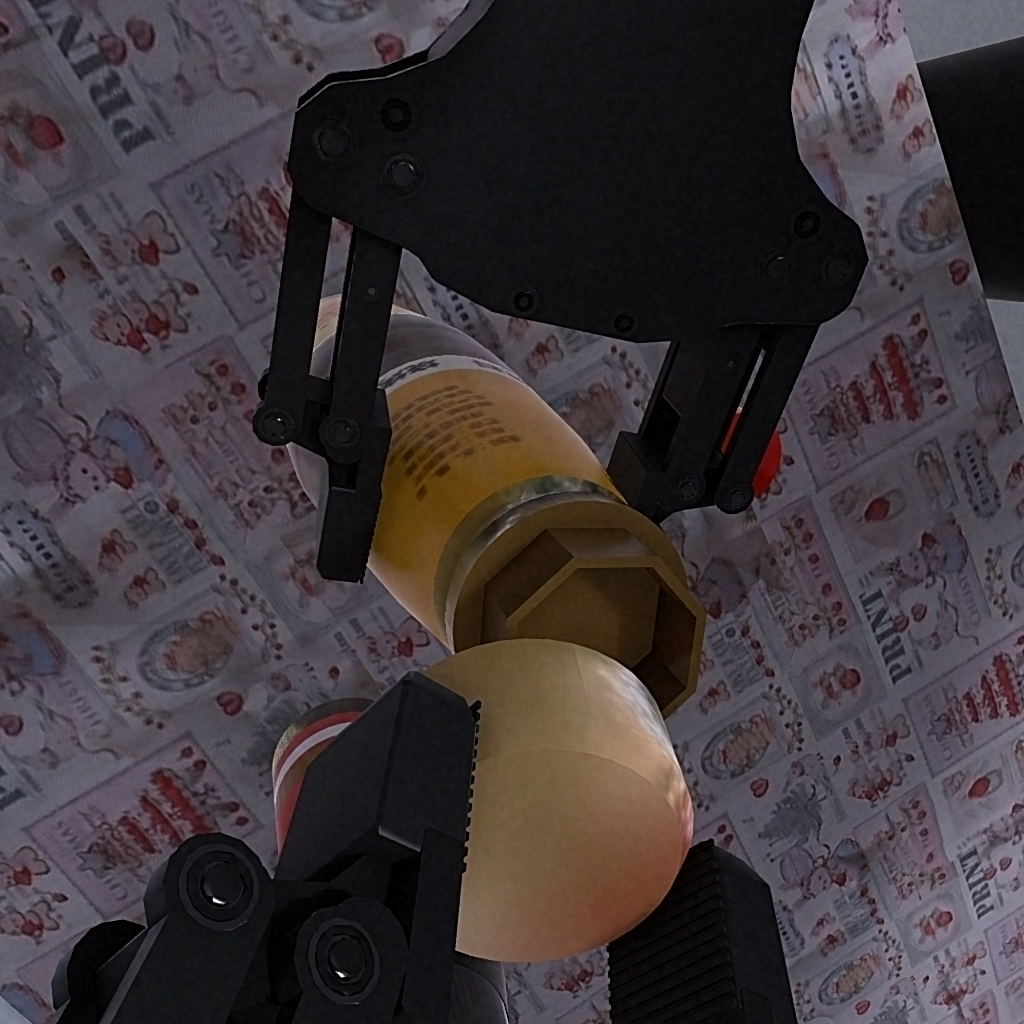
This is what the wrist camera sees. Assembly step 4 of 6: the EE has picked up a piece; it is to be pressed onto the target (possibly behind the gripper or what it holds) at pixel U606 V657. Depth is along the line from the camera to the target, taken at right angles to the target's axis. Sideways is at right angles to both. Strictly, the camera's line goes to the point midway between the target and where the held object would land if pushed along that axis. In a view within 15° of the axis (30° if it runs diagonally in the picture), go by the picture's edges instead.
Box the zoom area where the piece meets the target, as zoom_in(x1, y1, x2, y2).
zoom_in(220, 404, 840, 1024)
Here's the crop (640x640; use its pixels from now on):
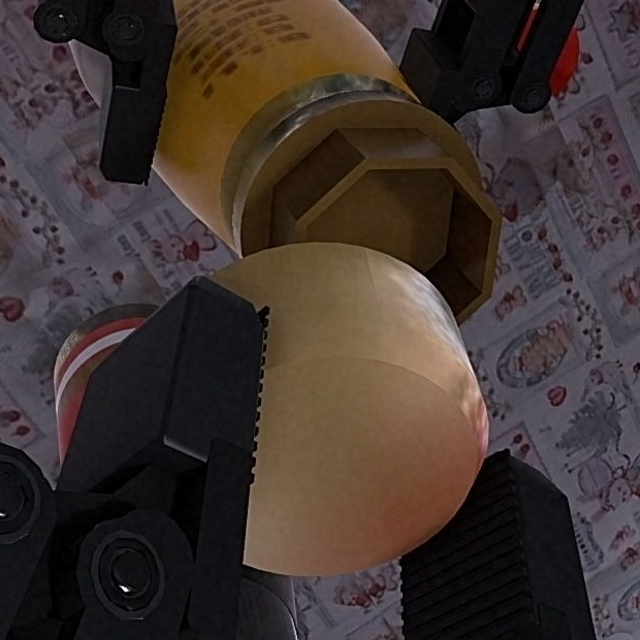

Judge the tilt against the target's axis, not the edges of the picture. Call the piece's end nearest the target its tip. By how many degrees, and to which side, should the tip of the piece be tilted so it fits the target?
13° to the left

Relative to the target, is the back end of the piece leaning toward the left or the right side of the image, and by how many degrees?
Toward the left side, 13 degrees

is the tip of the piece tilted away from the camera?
no

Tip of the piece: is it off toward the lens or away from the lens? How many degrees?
Toward the lens, 5°

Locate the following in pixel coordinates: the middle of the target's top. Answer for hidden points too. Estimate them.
[399, 262]

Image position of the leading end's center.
[310, 364]

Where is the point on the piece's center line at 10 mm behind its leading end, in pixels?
[320, 431]

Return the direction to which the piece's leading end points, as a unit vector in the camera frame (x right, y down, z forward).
[-0.09, -0.46, 0.88]

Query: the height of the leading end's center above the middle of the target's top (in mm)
9.0

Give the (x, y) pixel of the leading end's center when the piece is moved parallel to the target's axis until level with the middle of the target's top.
[292, 325]

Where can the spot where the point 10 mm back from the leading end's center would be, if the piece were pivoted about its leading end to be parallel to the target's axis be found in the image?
[335, 415]
